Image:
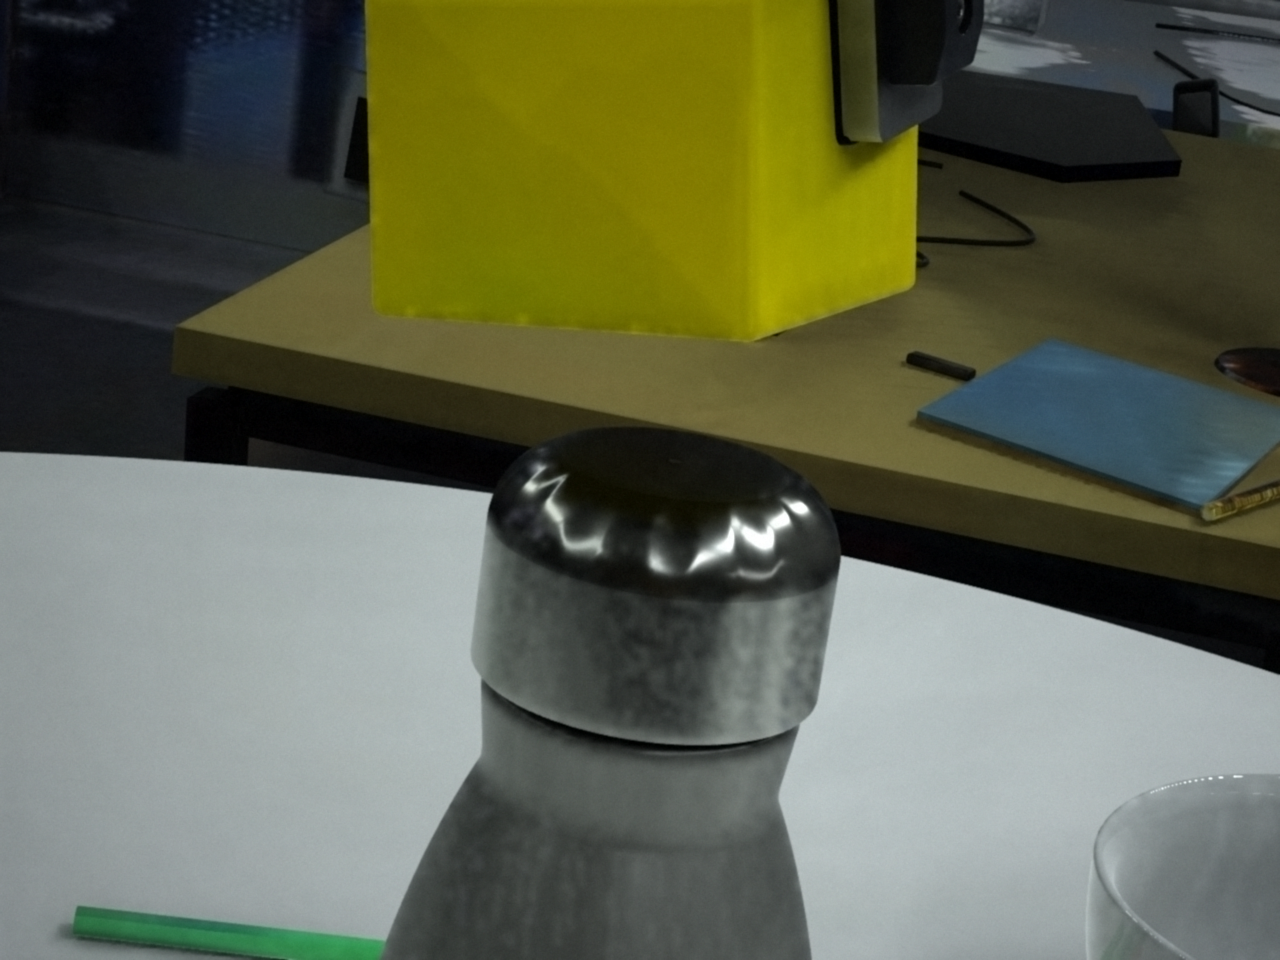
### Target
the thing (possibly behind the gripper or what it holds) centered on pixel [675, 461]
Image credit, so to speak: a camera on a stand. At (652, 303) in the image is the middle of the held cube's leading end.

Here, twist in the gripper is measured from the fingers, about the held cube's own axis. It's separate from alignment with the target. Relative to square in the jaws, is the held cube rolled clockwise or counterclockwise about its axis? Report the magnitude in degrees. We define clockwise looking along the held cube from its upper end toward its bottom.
0°
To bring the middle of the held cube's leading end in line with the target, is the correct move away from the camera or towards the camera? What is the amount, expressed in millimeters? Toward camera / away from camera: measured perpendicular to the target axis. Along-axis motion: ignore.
7 mm towards
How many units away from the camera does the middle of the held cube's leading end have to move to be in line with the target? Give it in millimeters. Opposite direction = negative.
-7
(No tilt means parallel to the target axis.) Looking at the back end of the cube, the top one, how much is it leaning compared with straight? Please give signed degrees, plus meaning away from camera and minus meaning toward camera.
+6°
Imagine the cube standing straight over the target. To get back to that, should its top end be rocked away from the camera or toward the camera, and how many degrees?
Toward the camera, 6 degrees.
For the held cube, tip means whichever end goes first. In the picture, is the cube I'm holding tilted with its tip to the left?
No
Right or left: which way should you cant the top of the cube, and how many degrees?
Right, 8 degrees
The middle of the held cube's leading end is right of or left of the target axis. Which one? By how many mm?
5 mm left
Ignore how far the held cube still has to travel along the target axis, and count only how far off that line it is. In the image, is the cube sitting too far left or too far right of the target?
Left
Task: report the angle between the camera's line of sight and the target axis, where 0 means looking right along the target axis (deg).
73
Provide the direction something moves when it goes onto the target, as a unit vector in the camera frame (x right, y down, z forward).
[-0.13, 0.94, 0.30]
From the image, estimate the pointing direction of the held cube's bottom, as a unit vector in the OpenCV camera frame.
[0.00, 0.98, 0.20]
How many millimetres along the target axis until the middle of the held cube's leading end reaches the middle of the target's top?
17 mm
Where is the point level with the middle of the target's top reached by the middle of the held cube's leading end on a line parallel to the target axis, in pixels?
(633, 437)
